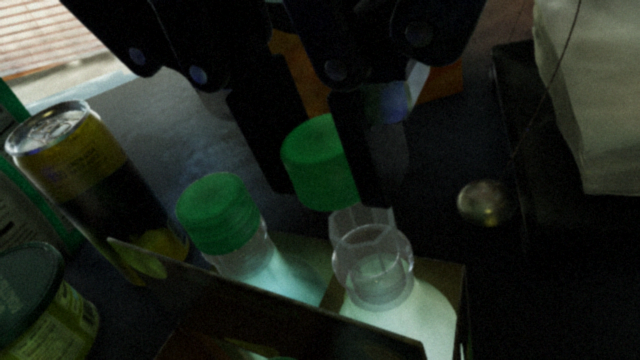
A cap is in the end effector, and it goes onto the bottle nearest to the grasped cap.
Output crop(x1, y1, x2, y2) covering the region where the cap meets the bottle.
crop(280, 110, 460, 290)
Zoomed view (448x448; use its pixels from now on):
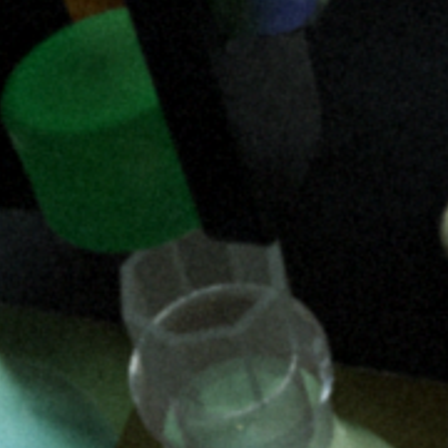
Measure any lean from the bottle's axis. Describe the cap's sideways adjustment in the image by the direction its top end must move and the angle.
Right, 2°
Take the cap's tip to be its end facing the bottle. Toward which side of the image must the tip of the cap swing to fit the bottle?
Left
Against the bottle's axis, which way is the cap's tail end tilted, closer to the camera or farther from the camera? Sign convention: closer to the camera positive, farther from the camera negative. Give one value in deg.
-3
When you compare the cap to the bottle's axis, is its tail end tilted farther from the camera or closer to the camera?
Farther
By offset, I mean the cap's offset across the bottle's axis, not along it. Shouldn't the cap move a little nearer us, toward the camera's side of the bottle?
Yes
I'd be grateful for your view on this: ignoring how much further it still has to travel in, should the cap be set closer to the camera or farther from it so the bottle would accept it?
closer
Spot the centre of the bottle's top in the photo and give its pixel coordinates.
x=199, y=275
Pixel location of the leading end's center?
x=147, y=184
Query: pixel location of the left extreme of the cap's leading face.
x=49, y=219
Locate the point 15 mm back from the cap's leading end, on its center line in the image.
x=110, y=87
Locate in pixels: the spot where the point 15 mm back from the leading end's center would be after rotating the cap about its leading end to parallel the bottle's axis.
x=115, y=89
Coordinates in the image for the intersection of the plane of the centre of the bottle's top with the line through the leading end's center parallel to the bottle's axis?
x=158, y=217
